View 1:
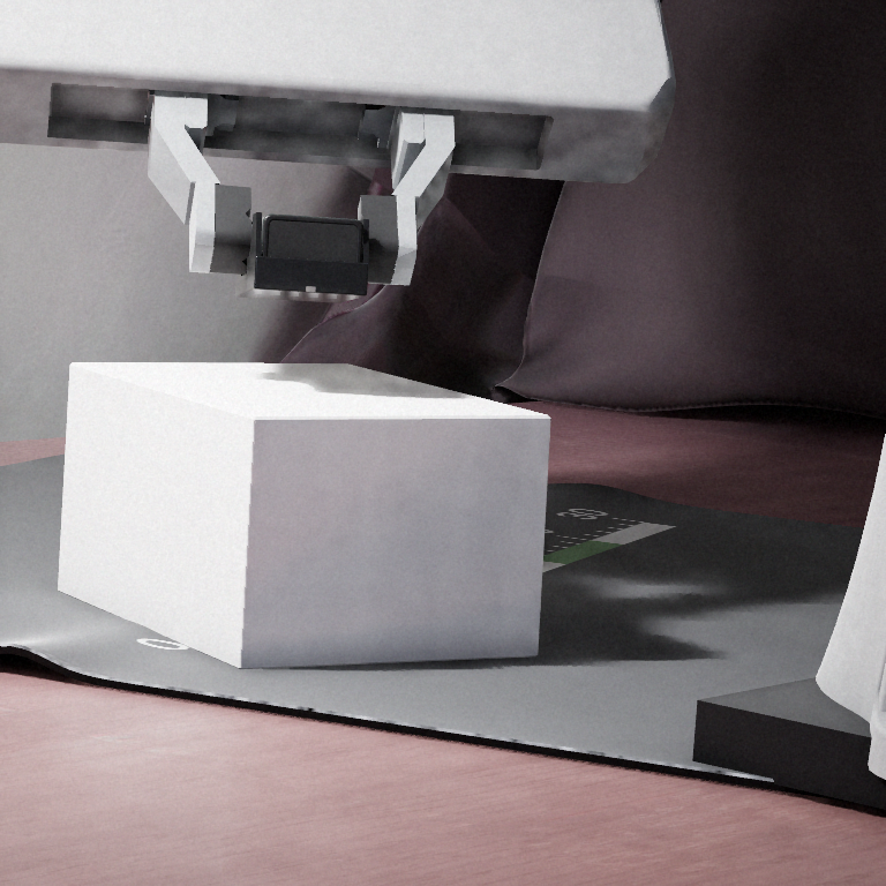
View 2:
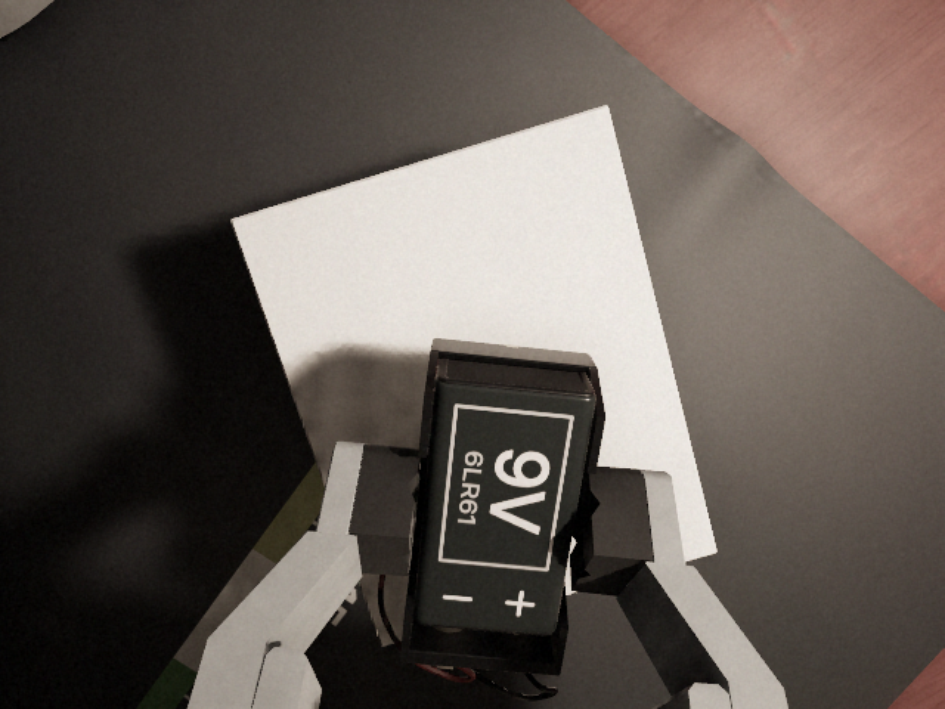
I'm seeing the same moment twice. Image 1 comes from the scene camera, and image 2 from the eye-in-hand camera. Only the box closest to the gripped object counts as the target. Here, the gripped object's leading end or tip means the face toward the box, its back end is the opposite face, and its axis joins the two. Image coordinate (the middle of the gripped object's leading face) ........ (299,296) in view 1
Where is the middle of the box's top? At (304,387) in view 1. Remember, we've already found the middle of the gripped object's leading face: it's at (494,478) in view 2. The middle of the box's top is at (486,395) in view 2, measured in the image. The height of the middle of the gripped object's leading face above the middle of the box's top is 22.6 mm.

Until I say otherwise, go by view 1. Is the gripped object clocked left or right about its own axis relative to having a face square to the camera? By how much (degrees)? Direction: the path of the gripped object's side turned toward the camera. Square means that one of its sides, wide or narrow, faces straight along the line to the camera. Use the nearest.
Right, 6 degrees
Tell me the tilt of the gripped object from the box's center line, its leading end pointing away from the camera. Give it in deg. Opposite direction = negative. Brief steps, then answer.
If it were straight, the gripped object would be seen about 85° from end-on
It's seen about 92° from end-on
Its back end leans 92 - 85 = 7° away from the camera, so its leading end points toward the camera
Answer: -7
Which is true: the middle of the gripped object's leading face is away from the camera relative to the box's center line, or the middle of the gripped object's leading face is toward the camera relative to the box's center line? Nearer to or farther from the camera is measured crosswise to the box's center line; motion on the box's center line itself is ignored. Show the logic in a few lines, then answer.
View 1: leading end at (299,296), box at (304,387)
View 2: leading end at (494,478), box at (486,395)
Let g be the gap along the axis, d the offset away from view 1's camera, and s the offset to the right in view 1
s ≈ -2.9 mm
In view 1 it looks 23.7 mm out along the axis: 0.99 g + 0.11 d = 23.7
In view 2 it looks 16.2 mm out along the axis: 0.24 g + 0.9 d - 0.36 s = 16.2
Solving: g = 22.7 mm, d = 10.8 mm
Answer: Away
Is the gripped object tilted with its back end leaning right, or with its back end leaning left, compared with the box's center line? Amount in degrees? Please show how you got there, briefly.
Leading end at (299,296)
20 mm back along its center line: (303,219)
If it were straight, that would be at (304,219)
The difference has a component of 0.7 px left
At about 3.85 px/mm, that's 0.7 / 3.85 = 0.2 mm
Its back end leans asin(0.2 / 20) = 1° that way, so its leading end points right
Answer: Left, 1 degree
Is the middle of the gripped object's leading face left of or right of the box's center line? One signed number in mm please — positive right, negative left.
-2.9
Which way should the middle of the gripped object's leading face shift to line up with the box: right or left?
Right
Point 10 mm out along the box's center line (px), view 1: (306,349)
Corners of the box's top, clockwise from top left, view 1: (67,361), (348,363), (553,416), (253,416)
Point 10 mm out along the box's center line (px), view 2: (488,407)
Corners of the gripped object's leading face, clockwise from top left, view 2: (433,336), (589,352), (547,602), (410,590)
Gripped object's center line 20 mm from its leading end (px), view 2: (498,536)
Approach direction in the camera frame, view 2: [-0.02, -0.17, 0.98]
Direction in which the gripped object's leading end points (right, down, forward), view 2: [0.00, -0.30, 0.95]
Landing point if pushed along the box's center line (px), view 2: (489,443)
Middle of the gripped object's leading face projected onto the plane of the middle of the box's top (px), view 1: (293,382)
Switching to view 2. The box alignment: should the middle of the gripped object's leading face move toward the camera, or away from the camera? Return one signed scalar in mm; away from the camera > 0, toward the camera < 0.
-11.1
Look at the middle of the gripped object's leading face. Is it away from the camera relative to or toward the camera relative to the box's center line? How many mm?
Away, 11.1 mm
